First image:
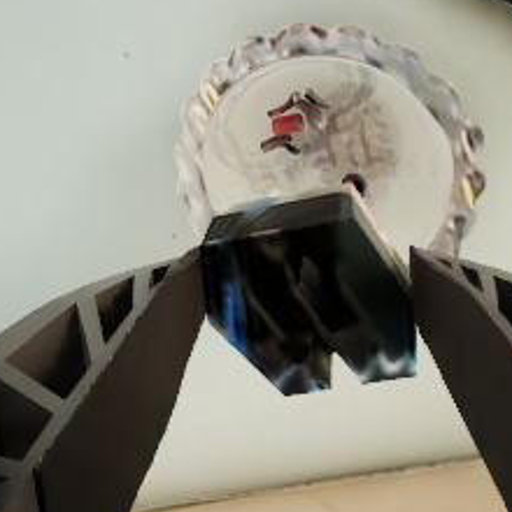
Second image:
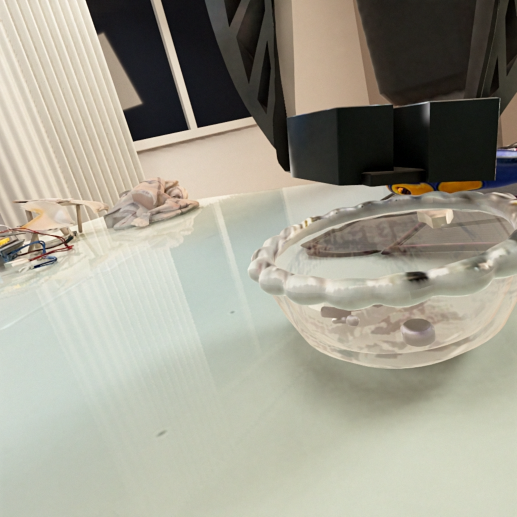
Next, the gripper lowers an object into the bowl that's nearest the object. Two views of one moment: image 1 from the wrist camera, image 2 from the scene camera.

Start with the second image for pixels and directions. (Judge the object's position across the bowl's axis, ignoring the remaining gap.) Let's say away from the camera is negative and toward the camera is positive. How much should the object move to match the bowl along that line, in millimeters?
-13 mm
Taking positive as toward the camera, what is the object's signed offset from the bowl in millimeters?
+13 mm
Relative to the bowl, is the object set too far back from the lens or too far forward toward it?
Too far forward toward the lens, 13 mm.
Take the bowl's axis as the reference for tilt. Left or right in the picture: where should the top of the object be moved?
Left
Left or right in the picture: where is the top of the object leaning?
Right
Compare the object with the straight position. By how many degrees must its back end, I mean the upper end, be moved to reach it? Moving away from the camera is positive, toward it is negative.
-3°
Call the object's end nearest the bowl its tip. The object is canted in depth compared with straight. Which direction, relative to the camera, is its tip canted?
Toward the camera
